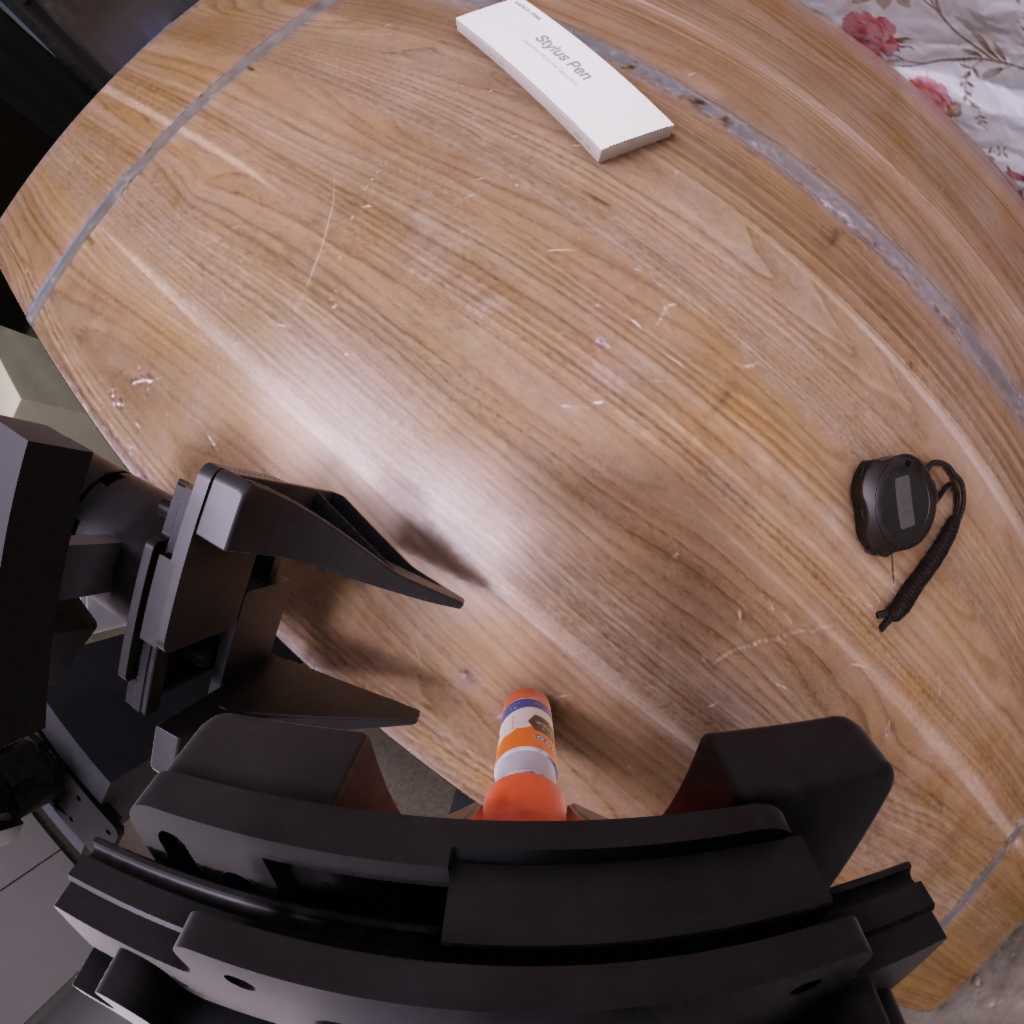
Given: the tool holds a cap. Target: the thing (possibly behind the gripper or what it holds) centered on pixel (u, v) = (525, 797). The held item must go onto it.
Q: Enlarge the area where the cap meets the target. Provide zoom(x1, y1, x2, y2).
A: zoom(390, 710, 610, 930)
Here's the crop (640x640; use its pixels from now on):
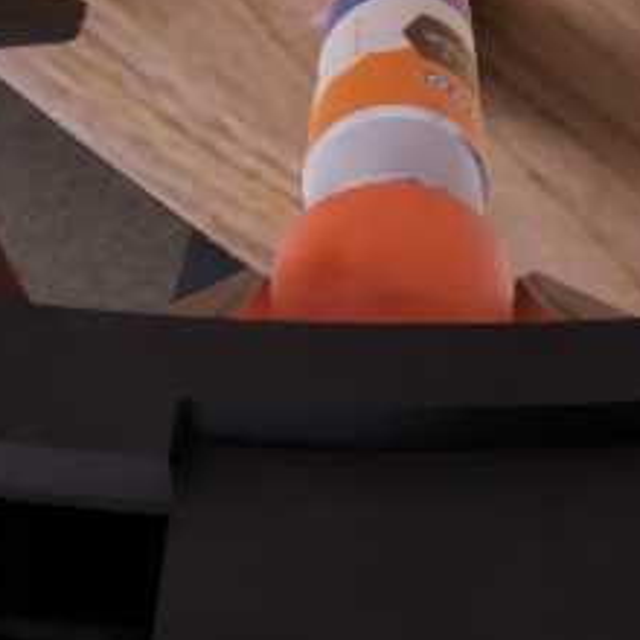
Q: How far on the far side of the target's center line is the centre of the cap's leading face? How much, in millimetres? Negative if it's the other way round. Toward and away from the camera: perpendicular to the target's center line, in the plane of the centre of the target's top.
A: -11.0
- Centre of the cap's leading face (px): (390, 279)
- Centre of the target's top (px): (394, 253)
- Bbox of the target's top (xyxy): [301, 175, 486, 326]
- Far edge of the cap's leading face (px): (388, 371)
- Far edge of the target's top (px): (392, 327)
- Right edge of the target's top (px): (487, 253)
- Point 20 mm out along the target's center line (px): (392, 334)
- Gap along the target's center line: 24.3 mm
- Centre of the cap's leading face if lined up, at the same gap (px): (392, 354)
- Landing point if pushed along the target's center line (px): (392, 183)
